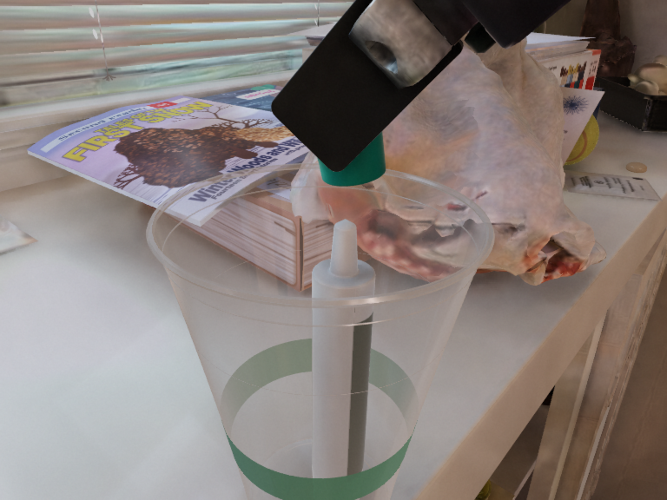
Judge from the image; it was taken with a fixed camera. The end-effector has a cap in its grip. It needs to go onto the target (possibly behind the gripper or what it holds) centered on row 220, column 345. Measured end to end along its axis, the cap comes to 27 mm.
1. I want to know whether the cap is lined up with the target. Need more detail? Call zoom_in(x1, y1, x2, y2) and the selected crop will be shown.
zoom_in(310, 140, 410, 240)
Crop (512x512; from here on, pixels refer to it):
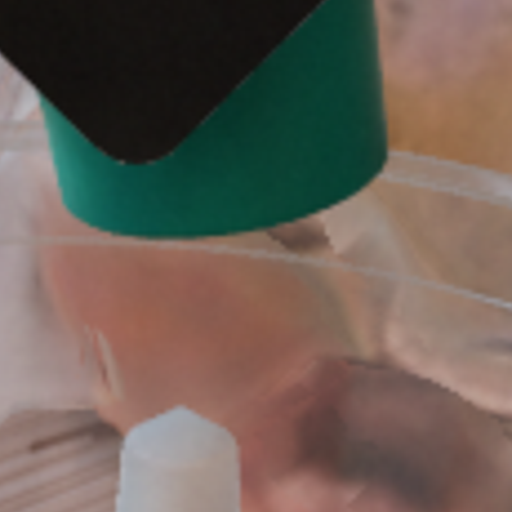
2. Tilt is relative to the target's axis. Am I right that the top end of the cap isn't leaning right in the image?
Yes
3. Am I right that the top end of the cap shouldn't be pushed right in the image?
No
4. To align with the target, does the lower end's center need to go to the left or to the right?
Left
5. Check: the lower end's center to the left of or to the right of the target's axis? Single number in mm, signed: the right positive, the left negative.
1.9
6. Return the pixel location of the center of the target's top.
(181, 416)
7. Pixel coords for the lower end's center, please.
(226, 180)
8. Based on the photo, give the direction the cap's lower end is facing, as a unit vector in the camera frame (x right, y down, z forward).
[0.17, 0.89, 0.42]
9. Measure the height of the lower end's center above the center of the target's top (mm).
13.0 mm
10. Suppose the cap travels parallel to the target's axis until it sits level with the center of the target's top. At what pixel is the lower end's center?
(216, 418)
